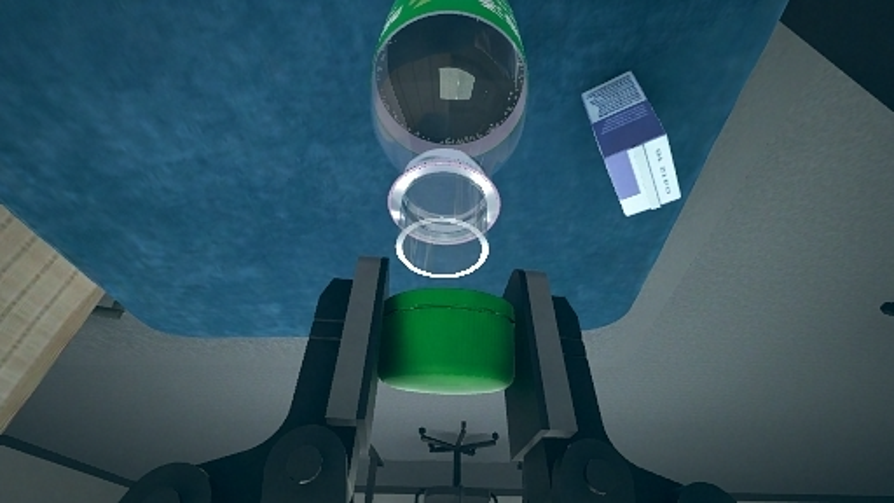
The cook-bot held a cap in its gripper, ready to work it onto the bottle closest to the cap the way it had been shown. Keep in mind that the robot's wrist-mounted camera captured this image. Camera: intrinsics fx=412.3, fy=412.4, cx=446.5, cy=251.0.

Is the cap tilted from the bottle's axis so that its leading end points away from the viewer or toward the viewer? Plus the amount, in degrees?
toward, 15.0°
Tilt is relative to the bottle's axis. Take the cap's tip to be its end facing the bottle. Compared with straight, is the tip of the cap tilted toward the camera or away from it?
The tip is tilted 15.0° toward the camera.
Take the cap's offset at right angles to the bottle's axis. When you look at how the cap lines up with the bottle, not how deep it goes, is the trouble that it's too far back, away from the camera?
No
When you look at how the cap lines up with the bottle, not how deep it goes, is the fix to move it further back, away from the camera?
Yes
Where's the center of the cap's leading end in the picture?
(447, 310)
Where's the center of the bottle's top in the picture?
(442, 250)
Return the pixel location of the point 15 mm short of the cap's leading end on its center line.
(445, 376)
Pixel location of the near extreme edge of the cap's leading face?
(449, 287)
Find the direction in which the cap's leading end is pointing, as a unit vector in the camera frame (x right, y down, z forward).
[0.03, -0.90, 0.43]
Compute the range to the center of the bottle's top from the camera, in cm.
11.1 cm
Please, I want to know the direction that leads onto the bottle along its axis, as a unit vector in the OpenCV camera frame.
[0.03, -0.76, 0.65]
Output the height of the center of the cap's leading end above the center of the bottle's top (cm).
1.99 cm
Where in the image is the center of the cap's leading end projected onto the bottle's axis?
(439, 313)
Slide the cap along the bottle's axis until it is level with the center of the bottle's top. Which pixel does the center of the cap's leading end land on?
(449, 246)
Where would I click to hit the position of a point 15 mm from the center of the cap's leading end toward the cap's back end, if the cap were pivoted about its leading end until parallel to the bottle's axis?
(446, 370)
